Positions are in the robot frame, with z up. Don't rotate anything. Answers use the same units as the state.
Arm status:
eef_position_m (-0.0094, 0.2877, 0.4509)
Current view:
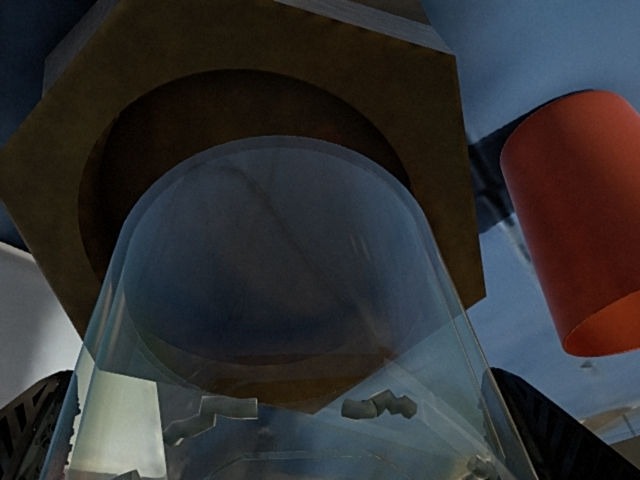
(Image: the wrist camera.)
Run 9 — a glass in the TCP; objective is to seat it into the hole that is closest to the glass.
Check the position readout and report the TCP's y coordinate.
0.2877
